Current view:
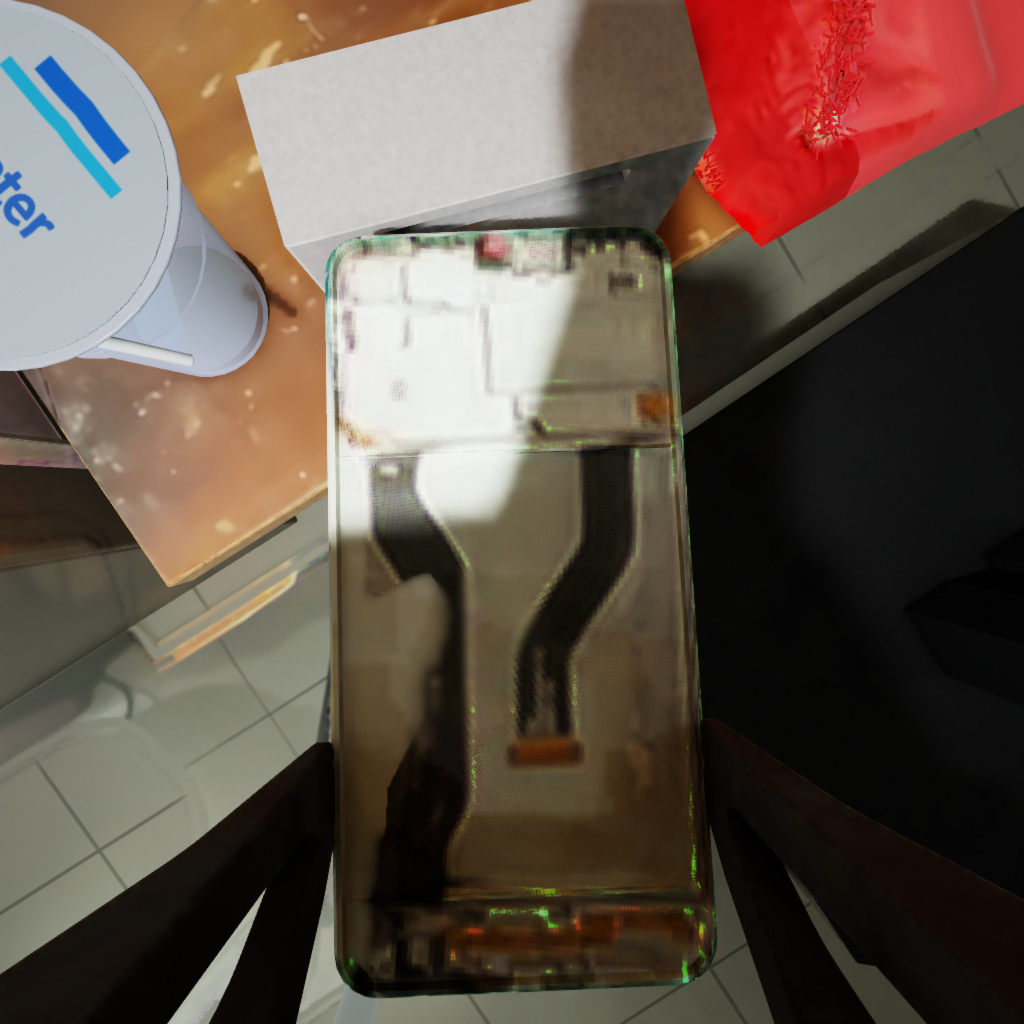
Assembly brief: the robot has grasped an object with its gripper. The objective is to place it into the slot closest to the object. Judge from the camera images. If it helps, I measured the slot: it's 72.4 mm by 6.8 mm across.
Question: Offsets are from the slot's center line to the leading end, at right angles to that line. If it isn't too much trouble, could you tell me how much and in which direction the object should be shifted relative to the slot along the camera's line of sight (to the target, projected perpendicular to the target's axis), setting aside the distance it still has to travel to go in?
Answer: 22 mm away from the camera

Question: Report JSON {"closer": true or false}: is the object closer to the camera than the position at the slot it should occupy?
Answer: {"closer": true}

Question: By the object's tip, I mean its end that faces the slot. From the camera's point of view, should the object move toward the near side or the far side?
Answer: Toward the far side.

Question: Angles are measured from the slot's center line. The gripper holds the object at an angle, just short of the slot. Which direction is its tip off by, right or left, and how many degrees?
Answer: Right, 12 degrees

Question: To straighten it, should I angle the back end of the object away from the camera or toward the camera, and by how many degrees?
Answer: Away from the camera, 9 degrees
